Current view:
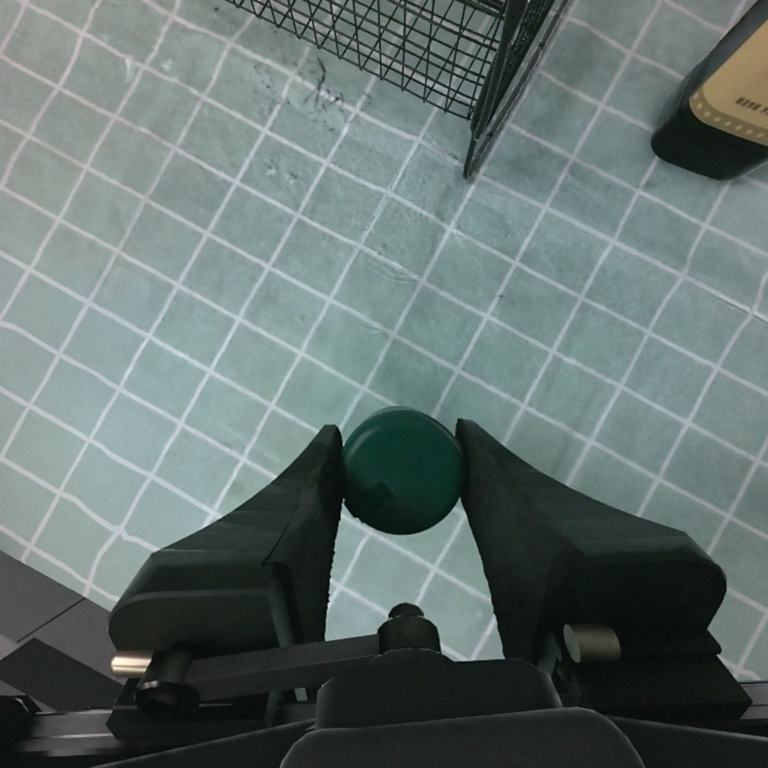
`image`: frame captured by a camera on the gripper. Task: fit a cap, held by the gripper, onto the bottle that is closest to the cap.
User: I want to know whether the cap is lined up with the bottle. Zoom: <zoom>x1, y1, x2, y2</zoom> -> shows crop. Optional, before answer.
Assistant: <zoom>240, 320, 550, 630</zoom>
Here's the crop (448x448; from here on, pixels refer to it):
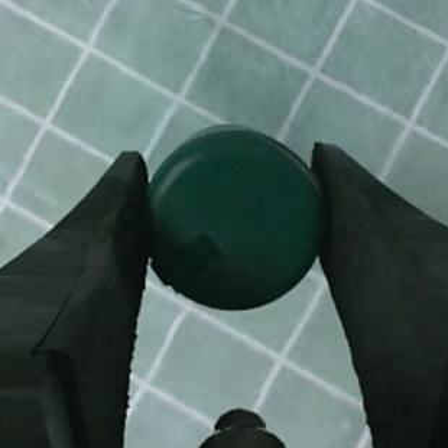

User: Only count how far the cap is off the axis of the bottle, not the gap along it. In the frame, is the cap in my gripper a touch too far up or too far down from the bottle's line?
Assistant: up

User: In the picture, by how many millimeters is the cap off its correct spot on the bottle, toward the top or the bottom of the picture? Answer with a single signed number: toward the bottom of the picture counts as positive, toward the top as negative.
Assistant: -14 mm

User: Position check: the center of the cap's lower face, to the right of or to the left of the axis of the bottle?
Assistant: Right

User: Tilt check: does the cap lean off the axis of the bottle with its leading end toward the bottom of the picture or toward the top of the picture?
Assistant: Up

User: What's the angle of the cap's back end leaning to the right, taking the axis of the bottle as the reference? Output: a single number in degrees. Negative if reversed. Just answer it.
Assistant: 0

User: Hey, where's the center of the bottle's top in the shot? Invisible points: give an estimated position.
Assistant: (222, 248)

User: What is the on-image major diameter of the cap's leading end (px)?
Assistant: 139

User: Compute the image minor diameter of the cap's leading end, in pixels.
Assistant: 134

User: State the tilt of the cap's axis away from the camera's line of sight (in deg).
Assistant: 17

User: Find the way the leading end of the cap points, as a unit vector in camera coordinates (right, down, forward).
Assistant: [0.02, -0.11, 0.99]

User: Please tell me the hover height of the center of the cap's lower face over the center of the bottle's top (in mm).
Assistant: 3

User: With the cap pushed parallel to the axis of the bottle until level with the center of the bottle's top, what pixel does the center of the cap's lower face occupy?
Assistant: (228, 189)

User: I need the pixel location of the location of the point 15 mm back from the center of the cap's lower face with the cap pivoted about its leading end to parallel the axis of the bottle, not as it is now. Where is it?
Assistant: (230, 203)

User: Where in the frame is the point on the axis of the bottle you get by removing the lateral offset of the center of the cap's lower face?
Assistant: (222, 252)
